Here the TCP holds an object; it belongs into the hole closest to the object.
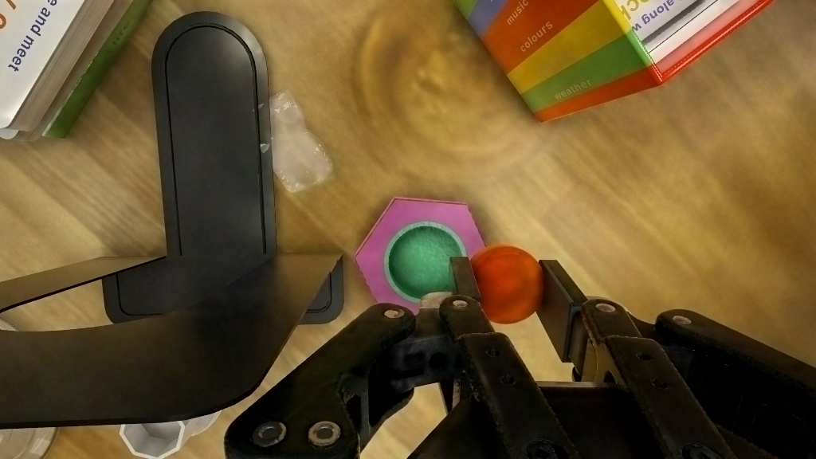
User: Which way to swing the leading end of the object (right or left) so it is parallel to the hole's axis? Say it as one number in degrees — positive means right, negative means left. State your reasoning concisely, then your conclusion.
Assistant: Leading end at (500, 280)
10 mm back along its center line: (506, 285)
If it were straight, that would be at (507, 287)
The difference has a component of 1.0 px left
At about 2.64 px/mm, that's 1.0 / 2.64 = 0.4 mm
Its tail end leans asin(0.4 / 10) = 2° that way, so its leading end points right
So: -2
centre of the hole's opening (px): (425, 263)
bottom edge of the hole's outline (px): (425, 299)
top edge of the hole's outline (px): (425, 226)
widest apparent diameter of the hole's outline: 75 px
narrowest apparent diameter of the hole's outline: 72 px
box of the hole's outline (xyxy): [388, 226, 462, 299]
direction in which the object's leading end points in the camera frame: [-0.02, -0.07, 1.00]
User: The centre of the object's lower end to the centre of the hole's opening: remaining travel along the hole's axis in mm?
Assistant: Hard to tell when looking along the axis: roughly 22 to 44 mm. A side view would help.
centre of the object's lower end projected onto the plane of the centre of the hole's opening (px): (480, 262)
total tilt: 4°
